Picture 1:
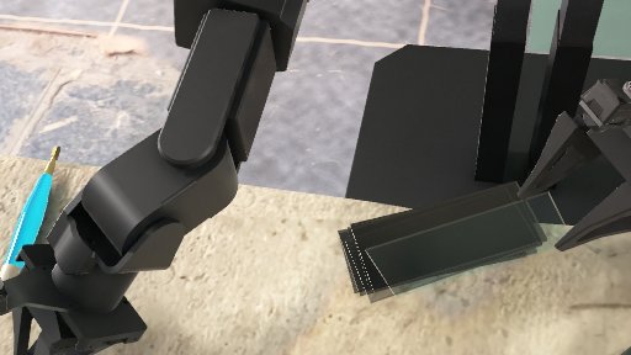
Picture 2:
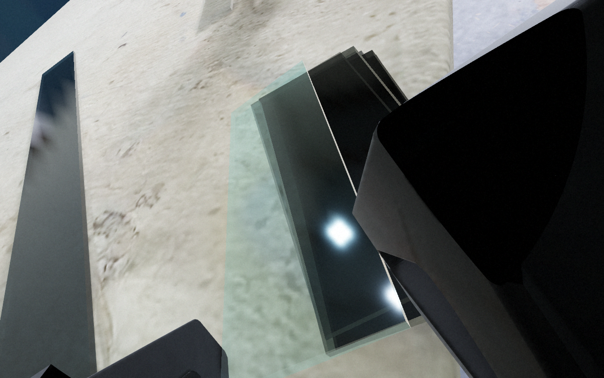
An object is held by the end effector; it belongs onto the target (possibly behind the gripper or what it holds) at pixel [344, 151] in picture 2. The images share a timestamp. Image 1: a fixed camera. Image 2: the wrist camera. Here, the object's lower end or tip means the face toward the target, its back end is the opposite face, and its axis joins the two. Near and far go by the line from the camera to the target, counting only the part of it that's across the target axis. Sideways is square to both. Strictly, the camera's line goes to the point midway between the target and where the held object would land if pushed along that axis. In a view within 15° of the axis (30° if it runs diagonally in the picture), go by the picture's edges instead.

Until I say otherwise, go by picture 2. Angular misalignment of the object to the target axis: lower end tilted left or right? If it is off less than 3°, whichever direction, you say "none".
none
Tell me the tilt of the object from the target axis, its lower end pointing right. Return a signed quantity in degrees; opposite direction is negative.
+1.8
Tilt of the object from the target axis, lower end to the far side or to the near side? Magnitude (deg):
Near side, 6.8°
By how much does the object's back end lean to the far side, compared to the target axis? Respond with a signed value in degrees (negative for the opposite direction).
+6.8
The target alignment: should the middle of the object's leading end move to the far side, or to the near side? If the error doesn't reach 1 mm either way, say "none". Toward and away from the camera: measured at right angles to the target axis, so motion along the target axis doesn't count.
Far side
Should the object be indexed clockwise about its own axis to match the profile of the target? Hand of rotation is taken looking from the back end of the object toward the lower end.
No
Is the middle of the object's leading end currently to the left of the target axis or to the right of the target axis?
Left
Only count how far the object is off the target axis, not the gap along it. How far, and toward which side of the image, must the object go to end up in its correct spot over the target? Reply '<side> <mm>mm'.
right 26mm
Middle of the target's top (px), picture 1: [447, 233]
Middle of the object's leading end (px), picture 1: [466, 247]
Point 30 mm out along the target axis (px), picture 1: [449, 213]
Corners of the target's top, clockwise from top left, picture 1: [350, 227], [516, 180], [548, 239], [373, 290]
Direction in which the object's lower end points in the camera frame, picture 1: [0.19, 0.52, 0.83]
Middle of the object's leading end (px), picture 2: [282, 167]
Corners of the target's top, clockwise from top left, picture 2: [258, 99], [353, 45], [537, 269], [325, 356]
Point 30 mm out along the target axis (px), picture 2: [317, 100]
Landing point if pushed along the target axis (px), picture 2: [296, 186]
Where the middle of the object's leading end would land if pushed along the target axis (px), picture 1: [465, 255]
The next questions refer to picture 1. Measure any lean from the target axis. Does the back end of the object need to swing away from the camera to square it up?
Yes
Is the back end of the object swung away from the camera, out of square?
No
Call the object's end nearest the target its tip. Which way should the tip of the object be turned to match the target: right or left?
Left
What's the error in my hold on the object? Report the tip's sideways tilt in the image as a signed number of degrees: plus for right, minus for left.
4.7°
